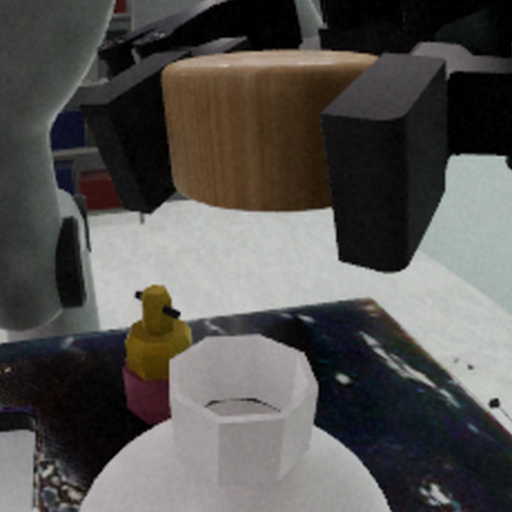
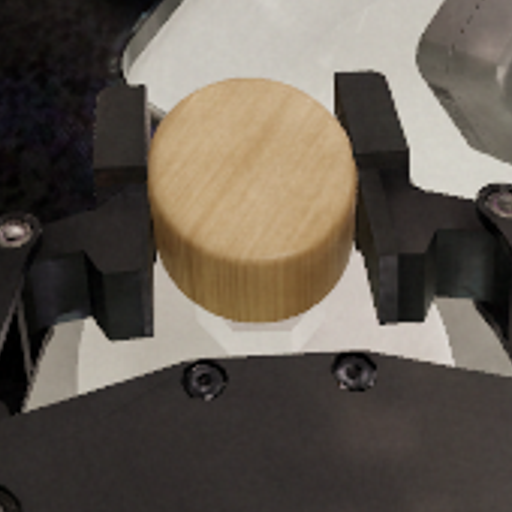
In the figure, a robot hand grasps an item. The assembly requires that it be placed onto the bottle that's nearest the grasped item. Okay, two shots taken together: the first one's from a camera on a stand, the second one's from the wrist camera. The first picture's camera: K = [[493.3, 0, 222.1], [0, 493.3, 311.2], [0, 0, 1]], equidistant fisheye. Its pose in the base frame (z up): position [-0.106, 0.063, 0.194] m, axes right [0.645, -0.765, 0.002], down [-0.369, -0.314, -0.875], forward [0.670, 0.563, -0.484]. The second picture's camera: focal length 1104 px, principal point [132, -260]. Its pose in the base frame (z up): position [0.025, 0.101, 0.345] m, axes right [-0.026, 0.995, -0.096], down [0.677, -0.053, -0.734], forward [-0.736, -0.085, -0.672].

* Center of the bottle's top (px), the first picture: [241, 373]
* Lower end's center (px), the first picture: [279, 174]
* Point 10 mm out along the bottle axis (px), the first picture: [242, 318]
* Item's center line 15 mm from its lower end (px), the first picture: [275, 68]
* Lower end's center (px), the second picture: [252, 224]
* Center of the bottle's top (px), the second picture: [258, 261]
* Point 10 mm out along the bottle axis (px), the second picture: [256, 236]
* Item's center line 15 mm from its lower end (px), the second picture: [250, 167]
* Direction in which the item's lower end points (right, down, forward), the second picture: [0.08, 0.80, 0.59]
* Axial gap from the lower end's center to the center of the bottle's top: 30.5 mm
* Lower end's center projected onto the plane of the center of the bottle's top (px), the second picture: [256, 303]
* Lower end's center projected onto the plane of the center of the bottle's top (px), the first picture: [270, 356]

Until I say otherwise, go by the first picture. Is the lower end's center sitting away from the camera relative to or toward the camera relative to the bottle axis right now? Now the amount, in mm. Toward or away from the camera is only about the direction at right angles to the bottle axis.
Away, 5.4 mm

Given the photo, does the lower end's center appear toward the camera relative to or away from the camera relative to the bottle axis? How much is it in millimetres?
Away, 5.4 mm

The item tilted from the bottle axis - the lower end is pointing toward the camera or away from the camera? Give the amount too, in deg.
Away, 5 degrees

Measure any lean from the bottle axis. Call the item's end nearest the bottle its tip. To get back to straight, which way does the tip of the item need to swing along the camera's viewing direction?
Toward the camera

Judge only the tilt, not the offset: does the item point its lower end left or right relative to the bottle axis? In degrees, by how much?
Right, 4 degrees

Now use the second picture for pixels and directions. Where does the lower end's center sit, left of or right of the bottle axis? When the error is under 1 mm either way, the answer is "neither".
neither
